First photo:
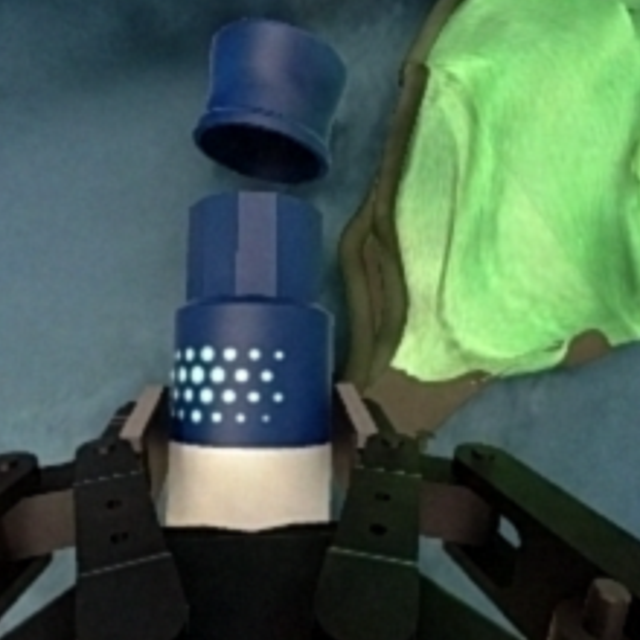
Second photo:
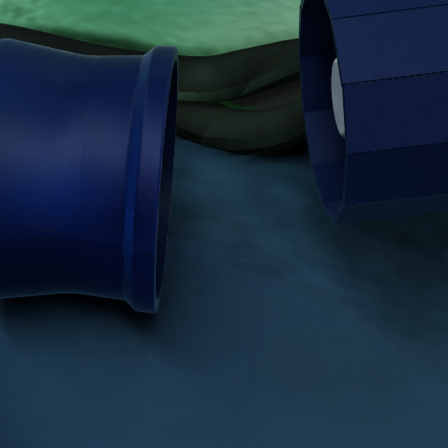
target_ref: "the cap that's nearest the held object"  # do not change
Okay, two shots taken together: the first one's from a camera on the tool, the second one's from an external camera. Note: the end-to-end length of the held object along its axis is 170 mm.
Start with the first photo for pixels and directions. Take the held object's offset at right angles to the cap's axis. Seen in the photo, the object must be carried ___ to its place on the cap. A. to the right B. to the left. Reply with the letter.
B

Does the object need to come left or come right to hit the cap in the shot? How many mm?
Left, 2.4 mm

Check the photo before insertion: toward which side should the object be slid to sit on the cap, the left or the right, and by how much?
The left, 2.4 mm

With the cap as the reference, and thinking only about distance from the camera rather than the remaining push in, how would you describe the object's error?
Closer to the camera than the target

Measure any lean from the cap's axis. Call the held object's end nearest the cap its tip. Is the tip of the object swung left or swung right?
It's swung left.

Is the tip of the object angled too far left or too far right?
Too far left

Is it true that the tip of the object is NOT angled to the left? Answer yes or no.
no

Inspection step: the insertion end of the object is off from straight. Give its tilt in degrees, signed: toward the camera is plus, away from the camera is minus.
-5°

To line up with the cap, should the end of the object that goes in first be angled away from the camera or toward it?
toward

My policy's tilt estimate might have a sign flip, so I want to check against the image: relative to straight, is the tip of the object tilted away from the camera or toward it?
The tip is tilted away from the camera.
